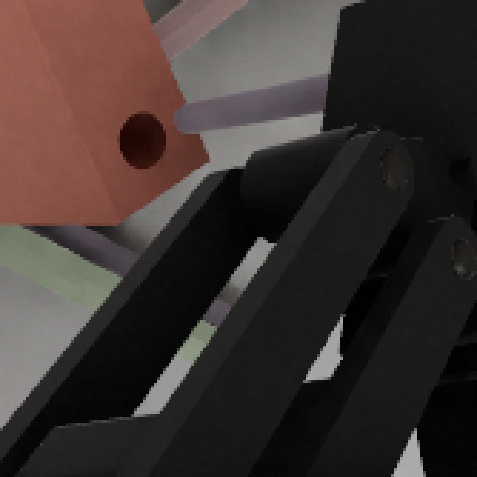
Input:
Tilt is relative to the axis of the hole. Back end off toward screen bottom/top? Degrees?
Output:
Toward screen top, 4.0°

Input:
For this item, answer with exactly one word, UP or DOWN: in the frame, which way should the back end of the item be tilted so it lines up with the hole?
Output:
DOWN

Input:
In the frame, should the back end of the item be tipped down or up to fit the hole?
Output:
down

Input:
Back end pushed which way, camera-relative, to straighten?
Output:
Toward the camera.

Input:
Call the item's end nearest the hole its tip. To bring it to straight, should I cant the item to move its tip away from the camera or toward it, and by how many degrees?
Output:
Tip away from the camera, 9.4°

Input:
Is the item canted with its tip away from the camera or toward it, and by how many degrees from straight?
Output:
Tip toward the camera, 9.4°

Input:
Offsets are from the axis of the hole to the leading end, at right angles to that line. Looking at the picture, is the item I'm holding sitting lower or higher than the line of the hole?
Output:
higher

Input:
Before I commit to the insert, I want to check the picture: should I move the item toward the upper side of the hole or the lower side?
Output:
Move it toward the lower side in the picture.

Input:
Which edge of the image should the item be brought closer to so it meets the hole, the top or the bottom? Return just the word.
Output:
bottom
